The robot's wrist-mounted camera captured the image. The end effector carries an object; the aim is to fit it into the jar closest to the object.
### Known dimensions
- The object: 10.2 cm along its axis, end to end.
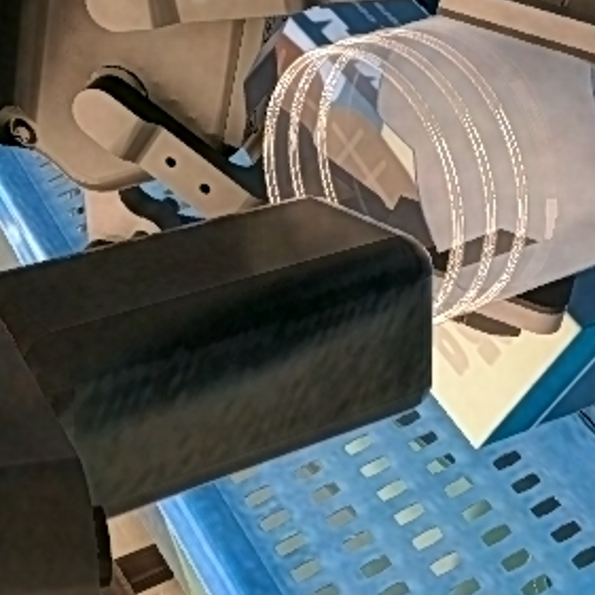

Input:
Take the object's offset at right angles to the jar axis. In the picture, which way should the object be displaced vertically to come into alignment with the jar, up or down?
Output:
Up

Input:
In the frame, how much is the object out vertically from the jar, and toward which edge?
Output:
18 mm, toward the bottom edge

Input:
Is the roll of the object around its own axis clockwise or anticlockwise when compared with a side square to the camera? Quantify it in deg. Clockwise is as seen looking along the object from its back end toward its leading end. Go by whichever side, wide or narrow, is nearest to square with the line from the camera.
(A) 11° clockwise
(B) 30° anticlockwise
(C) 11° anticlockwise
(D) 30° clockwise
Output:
D

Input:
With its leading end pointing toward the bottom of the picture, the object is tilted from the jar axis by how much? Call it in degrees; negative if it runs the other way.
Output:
0

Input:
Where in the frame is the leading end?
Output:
(376, 291)

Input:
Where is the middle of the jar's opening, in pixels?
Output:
(350, 189)

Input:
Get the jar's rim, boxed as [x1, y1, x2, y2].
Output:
[268, 54, 450, 324]

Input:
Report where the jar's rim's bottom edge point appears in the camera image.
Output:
(395, 325)

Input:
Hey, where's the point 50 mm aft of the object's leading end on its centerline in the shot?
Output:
(126, 367)

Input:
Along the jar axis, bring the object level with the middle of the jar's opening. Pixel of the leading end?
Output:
(386, 288)

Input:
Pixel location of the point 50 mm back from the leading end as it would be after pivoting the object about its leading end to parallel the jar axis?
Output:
(126, 368)
